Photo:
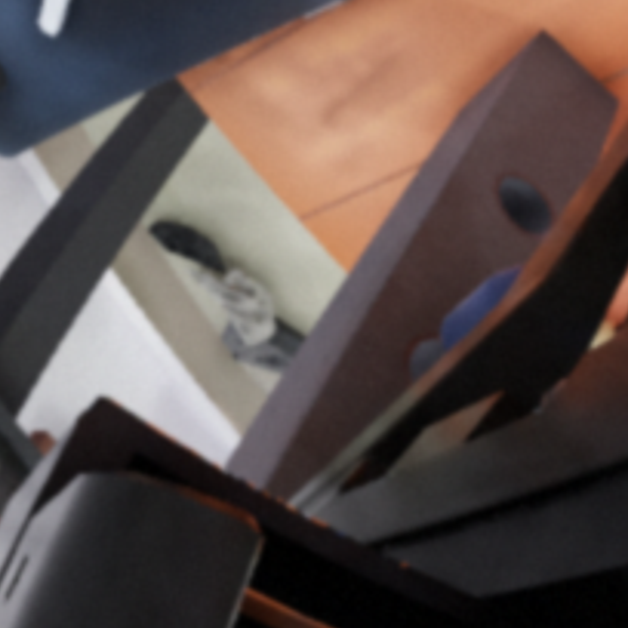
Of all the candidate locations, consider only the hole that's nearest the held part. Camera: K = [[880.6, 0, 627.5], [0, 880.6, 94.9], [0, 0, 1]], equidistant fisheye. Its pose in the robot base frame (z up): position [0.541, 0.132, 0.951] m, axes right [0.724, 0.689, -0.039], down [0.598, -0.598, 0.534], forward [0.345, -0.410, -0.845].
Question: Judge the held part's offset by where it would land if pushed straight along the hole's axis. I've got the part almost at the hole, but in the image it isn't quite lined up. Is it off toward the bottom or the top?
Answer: top

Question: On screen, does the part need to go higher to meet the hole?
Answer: No

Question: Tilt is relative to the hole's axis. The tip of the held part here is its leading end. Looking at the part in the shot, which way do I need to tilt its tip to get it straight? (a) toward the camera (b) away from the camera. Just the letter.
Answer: b

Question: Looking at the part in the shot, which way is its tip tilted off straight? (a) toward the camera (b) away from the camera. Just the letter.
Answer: a

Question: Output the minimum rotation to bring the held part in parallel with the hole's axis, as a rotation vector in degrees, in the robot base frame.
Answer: [7, 0, 0]

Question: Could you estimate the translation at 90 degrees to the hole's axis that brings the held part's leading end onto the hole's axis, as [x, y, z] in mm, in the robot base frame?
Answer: [1.5, 0.0, 1.1]

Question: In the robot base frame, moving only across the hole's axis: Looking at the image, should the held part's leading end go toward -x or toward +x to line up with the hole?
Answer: +x

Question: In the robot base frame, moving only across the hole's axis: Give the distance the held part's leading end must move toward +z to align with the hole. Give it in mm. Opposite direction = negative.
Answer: 1.1

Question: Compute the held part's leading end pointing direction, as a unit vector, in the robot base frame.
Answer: [-0.01, -0.99, 0.13]

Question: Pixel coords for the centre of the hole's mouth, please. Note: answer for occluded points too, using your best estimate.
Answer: x=447, y=379

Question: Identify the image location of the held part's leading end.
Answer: x=466, y=351

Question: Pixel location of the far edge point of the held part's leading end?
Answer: x=485, y=338

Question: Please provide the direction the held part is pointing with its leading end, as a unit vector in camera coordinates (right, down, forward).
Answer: [-0.69, 0.66, 0.29]

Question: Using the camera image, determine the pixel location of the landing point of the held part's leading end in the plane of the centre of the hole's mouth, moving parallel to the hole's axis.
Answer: x=441, y=370

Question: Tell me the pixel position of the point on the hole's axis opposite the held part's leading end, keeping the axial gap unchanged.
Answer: x=473, y=360
